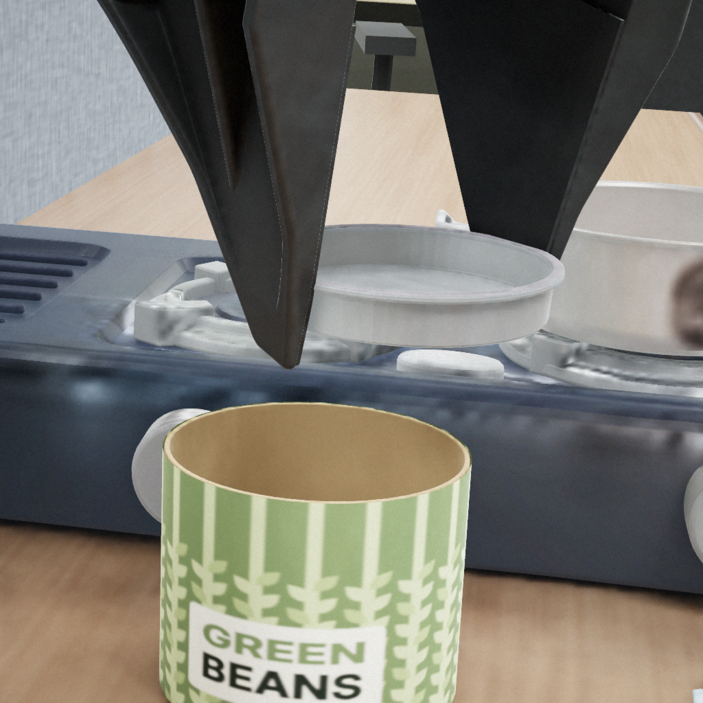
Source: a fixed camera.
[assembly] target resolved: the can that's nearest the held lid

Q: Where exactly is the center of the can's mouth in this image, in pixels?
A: (317, 448)
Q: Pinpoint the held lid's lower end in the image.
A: (405, 308)
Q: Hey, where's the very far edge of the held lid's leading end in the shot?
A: (404, 274)
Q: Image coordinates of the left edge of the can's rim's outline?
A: (169, 439)
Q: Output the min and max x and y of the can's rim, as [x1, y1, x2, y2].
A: [169, 404, 465, 501]
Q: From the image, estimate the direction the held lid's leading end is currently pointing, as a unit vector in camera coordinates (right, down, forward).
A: [-0.05, 0.96, 0.28]
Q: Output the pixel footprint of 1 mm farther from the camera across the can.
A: 1.6
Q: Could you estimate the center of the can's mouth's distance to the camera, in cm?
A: 33.8 cm
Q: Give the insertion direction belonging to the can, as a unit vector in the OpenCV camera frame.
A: [-0.05, 0.96, 0.27]
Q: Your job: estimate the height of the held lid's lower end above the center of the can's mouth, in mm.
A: 27.9 mm
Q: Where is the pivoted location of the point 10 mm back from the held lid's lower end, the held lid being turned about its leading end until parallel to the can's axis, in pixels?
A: (408, 260)
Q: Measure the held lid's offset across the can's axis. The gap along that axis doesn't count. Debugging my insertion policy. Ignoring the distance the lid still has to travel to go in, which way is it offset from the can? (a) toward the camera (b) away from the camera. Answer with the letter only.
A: b
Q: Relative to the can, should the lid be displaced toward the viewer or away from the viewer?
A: Toward the viewer
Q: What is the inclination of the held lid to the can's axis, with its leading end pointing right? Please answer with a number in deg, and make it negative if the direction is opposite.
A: 0
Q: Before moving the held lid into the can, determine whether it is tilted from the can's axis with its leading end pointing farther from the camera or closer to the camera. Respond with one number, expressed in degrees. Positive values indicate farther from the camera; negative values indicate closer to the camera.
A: +1
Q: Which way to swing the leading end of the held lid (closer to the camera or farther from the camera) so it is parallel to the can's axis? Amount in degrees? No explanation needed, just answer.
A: Closer, 1°
